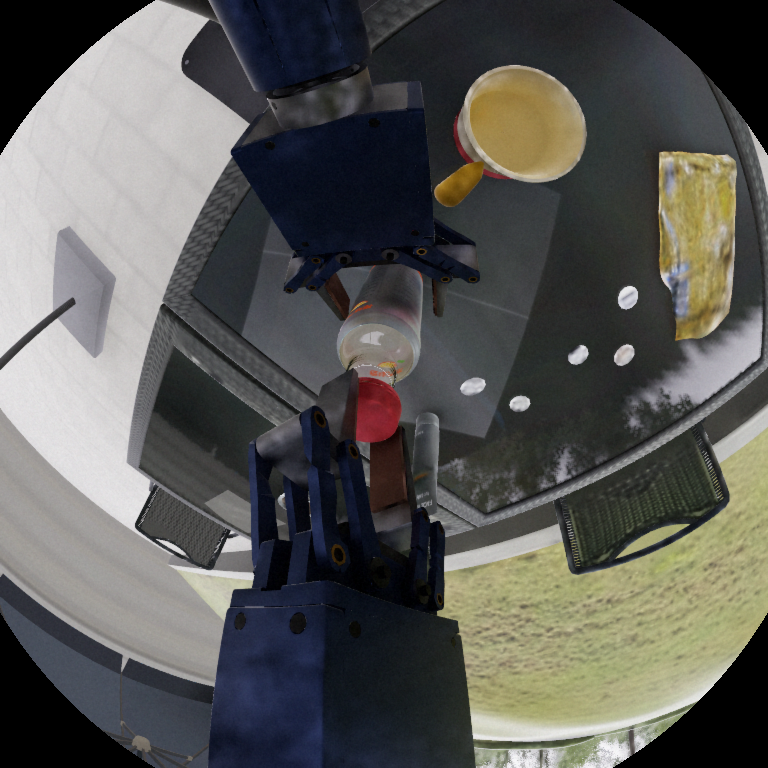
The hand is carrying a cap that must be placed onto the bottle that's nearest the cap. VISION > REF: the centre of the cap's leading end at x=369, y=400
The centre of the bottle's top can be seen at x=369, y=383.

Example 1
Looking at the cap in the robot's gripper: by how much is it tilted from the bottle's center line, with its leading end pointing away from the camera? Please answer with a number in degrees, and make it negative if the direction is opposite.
-0.9

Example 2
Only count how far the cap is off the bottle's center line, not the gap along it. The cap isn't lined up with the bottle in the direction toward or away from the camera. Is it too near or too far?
Too far

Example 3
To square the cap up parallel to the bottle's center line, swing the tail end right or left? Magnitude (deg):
left, 0.2°

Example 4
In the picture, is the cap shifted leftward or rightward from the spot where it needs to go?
It's shifted rightward.

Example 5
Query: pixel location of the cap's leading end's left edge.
x=338, y=392

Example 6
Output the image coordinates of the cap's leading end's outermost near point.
x=374, y=376

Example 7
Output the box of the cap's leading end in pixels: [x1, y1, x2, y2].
[338, 375, 400, 421]

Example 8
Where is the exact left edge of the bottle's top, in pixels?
x=345, y=377

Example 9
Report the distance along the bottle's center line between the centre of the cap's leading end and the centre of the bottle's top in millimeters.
11.5 mm

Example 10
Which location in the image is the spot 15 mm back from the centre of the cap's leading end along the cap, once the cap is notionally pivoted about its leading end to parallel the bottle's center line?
x=364, y=418

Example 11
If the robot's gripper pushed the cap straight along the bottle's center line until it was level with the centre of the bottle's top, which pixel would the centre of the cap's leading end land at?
x=372, y=387
